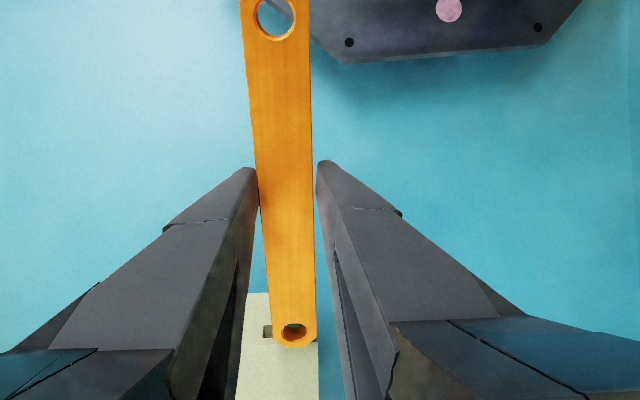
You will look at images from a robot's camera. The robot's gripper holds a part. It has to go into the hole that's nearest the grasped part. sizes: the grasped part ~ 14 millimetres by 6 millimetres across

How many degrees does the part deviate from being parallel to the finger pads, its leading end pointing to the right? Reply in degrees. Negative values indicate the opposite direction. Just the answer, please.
2.2
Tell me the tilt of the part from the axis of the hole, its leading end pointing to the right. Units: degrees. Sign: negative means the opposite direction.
1.1
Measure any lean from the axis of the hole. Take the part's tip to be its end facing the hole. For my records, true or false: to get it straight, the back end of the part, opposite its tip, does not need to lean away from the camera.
False
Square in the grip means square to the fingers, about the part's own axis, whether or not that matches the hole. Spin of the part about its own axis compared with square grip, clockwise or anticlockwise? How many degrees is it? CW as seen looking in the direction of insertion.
2.6 degrees clockwise
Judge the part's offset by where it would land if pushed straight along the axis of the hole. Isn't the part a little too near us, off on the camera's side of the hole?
Yes
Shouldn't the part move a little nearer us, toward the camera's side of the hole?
No
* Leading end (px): [295, 340]
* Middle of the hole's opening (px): [283, 330]
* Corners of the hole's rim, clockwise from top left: [263, 325], [304, 323], [304, 336], [262, 338]
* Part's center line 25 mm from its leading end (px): [292, 282]
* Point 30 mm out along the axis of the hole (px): [279, 256]
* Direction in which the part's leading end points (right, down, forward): [0.01, 0.88, 0.48]
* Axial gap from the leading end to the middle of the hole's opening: 2.1 mm
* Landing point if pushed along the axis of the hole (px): [295, 345]
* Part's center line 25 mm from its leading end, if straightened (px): [293, 276]
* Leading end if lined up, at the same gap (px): [283, 325]
